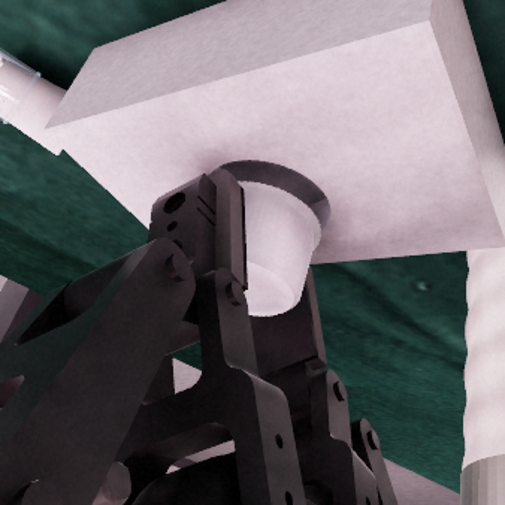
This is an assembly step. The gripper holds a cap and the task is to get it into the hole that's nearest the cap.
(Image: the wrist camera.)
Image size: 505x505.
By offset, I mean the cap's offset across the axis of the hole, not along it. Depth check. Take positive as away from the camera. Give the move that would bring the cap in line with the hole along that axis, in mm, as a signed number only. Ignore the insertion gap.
-5.7

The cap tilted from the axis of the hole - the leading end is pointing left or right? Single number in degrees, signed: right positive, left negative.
1

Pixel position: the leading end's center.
(261, 222)

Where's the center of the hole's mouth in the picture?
(267, 203)

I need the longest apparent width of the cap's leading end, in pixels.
123 px

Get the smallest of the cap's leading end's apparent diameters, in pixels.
69 px

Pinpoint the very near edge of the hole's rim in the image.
(278, 164)

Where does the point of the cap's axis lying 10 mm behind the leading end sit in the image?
(251, 250)

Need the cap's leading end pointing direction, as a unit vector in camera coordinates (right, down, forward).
[0.21, -0.79, 0.58]

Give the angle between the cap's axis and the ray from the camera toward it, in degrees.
56°

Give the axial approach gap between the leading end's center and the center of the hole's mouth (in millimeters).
2.6 mm

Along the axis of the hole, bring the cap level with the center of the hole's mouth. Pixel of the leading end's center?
(263, 214)

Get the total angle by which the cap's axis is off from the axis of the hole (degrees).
1°
